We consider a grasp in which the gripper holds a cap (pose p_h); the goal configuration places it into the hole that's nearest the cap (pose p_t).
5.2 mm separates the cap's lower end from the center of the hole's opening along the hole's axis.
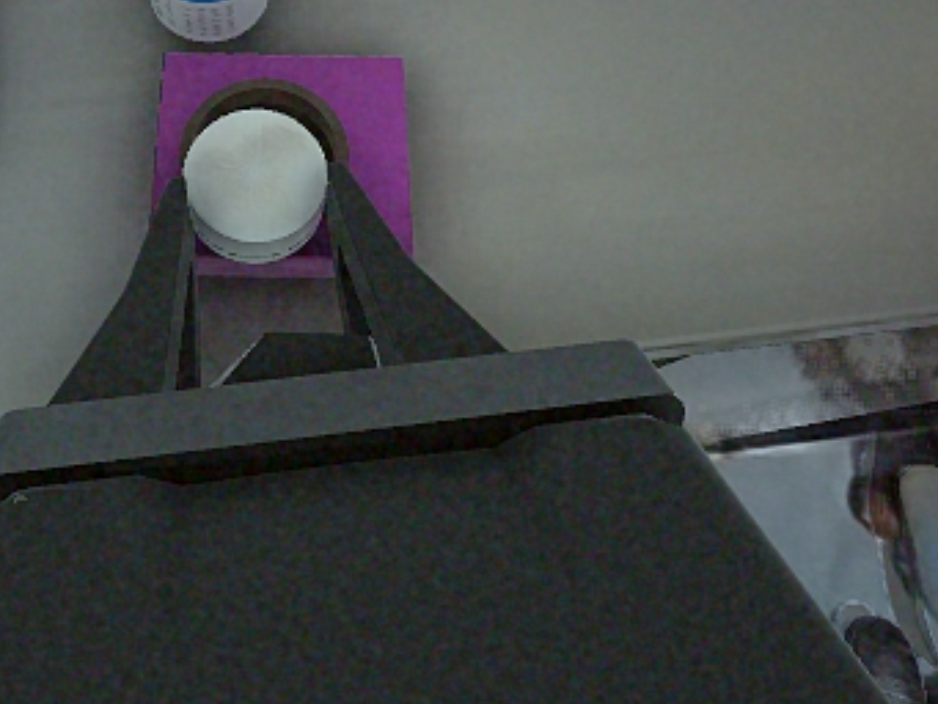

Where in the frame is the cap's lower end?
[255, 195]
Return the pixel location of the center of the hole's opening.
[264, 153]
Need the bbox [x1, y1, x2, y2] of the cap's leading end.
[185, 131, 324, 262]
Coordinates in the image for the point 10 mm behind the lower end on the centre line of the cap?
[256, 176]
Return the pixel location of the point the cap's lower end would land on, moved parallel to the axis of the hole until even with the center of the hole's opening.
[255, 204]
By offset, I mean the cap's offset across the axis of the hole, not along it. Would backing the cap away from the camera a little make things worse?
No
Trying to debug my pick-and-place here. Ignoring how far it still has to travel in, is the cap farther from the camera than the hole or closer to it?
Closer
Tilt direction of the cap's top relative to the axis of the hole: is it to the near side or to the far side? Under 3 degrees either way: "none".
none
